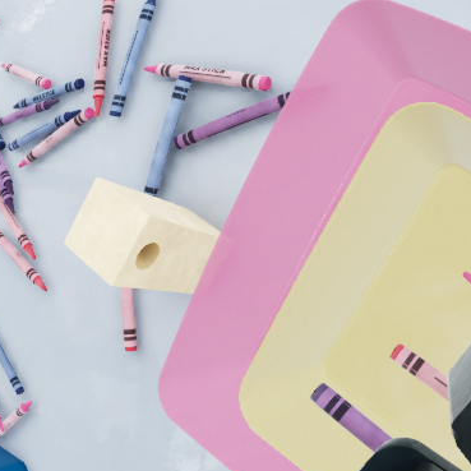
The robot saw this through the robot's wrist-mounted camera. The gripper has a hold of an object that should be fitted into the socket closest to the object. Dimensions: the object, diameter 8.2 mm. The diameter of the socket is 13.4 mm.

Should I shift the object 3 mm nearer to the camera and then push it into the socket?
Not yet. Tilt the object's back end 3° nearer to the camera, pivoting on its leading end. Then make that move, and guide it straight in.
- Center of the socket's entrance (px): (147, 256)
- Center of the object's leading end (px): (316, 390)
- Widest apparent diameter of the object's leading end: 22 px
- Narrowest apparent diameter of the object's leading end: 3 px
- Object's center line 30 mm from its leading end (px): (379, 442)
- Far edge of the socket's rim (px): (154, 261)
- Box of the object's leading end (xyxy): [309, 381, 323, 398]
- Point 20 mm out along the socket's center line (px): (178, 280)
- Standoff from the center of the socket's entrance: 93 mm
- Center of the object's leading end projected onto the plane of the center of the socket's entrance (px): (151, 259)
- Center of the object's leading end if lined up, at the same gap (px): (314, 389)
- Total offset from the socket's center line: 3 mm
